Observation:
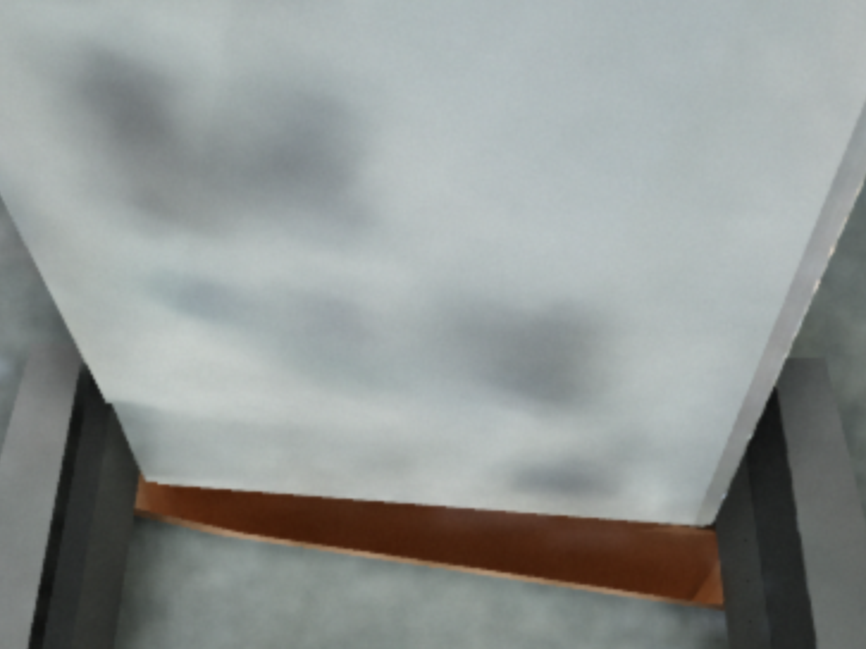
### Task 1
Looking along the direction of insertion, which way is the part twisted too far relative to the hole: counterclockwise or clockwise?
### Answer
counterclockwise
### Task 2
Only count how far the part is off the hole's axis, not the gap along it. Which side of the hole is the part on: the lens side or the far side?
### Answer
the far side
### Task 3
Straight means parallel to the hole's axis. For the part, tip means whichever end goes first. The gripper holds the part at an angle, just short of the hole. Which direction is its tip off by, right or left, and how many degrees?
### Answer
Right, 3 degrees
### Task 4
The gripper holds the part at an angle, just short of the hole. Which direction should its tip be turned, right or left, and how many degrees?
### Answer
Left, 3 degrees
